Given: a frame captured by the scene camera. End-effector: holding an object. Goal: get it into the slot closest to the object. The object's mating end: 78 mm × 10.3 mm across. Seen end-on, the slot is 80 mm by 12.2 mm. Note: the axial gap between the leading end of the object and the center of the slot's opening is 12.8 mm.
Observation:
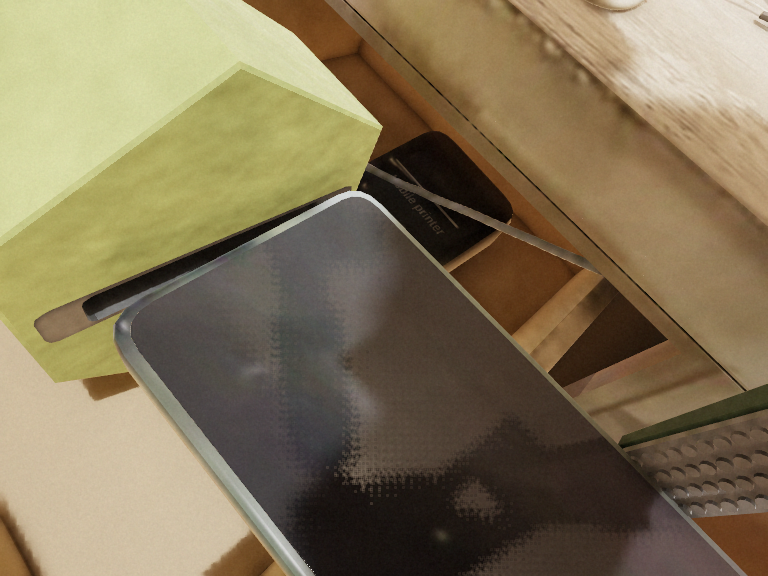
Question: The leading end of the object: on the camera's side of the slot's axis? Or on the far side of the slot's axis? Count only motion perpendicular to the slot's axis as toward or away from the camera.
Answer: Camera's side
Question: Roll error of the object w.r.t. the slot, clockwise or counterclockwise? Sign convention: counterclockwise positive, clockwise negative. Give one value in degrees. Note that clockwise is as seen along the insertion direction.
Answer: 1
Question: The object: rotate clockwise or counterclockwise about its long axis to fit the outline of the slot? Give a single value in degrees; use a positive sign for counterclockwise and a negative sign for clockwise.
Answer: -1
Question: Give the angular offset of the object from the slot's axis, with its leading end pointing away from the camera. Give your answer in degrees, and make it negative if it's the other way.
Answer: -1
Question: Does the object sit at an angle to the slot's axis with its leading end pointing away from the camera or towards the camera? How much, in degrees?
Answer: 1° towards
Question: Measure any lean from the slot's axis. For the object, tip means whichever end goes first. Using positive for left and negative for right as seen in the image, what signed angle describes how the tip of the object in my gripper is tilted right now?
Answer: 3°
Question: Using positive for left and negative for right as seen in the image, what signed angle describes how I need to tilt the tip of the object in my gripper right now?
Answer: -3°
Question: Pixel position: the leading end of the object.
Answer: (252, 245)
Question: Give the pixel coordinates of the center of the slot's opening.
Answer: (227, 250)
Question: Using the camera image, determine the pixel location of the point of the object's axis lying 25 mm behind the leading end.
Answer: (315, 315)
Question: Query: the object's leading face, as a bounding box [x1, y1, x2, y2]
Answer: [114, 185, 351, 326]
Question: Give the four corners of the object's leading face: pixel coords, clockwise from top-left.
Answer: (114, 306), (351, 185), (343, 205), (122, 326)
